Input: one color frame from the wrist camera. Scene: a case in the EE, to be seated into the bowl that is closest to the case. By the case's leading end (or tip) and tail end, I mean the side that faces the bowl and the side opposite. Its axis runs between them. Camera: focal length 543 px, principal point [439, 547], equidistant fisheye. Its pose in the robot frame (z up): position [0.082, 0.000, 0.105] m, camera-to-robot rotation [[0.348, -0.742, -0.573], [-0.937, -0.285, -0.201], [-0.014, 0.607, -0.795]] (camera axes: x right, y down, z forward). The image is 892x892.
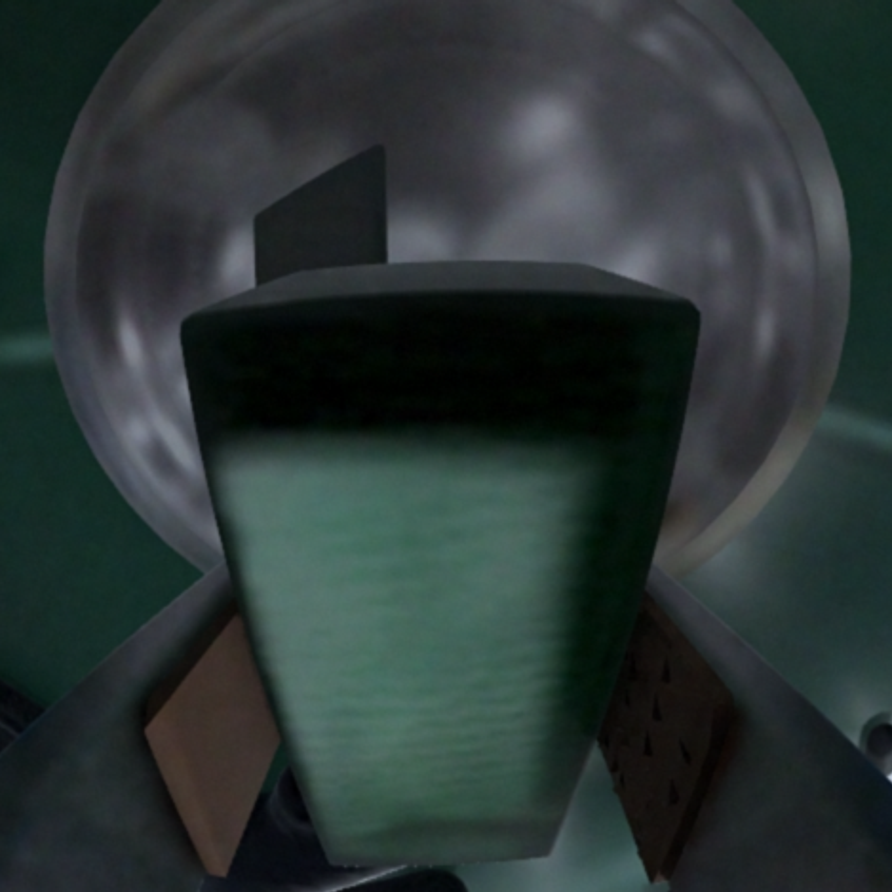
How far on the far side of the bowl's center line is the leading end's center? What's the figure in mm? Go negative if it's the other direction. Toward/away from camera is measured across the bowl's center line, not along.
+32.7

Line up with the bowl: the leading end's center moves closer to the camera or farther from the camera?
closer

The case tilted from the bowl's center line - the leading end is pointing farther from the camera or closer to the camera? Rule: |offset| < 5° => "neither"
neither

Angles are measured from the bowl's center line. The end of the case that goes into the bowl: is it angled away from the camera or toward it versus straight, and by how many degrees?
Away from the camera, 3.7°

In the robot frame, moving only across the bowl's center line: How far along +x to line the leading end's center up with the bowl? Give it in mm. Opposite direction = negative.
+30.9

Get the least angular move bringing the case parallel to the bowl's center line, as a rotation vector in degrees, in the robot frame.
[1, -4, 0]

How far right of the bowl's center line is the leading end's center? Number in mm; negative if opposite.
-0.5

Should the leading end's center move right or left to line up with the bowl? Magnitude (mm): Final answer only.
right, 0.5 mm
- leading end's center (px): [440, 545]
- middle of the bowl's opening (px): [446, 333]
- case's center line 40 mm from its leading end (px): [438, 715]
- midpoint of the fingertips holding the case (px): [439, 608]
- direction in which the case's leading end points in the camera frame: [0.01, -0.55, 0.83]
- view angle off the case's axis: 33.4°

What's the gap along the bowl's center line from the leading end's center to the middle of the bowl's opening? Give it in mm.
Hard to tell when looking along the axis: roughly 20 to 32 mm. A look from the side would settle it.
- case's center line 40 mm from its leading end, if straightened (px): [436, 726]
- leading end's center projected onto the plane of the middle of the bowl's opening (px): [441, 471]
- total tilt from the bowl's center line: 3.7°
